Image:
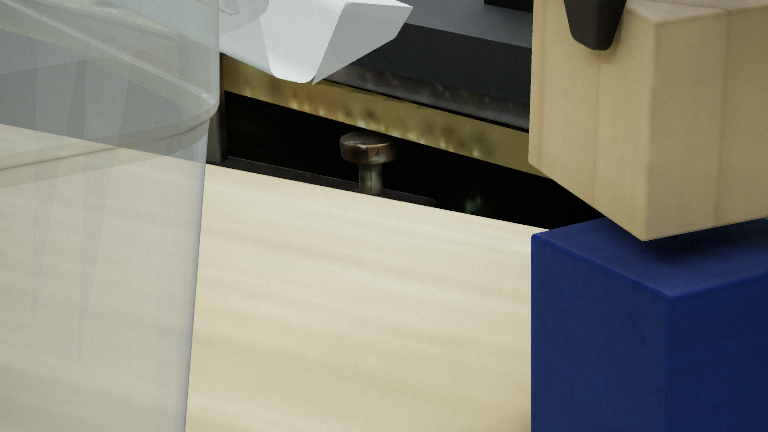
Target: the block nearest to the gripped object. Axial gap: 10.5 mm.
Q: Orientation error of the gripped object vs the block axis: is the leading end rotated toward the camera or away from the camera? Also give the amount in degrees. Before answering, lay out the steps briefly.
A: If it were straight, the gripped object would be seen about 72° from end-on
It's seen about 68° from end-on
Its top leans 72 - 68 = 4° toward the camera, so its leading end points away from the camera
Final answer: Away, 4°
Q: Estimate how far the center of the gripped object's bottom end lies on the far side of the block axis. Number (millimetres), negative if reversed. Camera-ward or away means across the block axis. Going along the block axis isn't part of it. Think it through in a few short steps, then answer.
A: Leading end at (679, 183), block at (687, 241)
Gap along the axis ≈ 10.5 mm
Pushed straight on, it lands at (678, 227)
Its miss has a component of 14.6 px away from the camera
Scale that way ≈ 1.42 px/mm
Offset = 14.6 / 1.42 = 10.3 mm
Final answer: +10.3
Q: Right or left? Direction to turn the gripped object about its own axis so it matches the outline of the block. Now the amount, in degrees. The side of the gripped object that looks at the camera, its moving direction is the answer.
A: Right, 6°
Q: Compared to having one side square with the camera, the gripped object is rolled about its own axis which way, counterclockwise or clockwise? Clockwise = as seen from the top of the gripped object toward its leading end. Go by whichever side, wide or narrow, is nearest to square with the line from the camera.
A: Counterclockwise
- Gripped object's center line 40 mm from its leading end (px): (688, 17)
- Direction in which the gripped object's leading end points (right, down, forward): [-0.01, 0.92, 0.39]
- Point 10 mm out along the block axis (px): (688, 200)
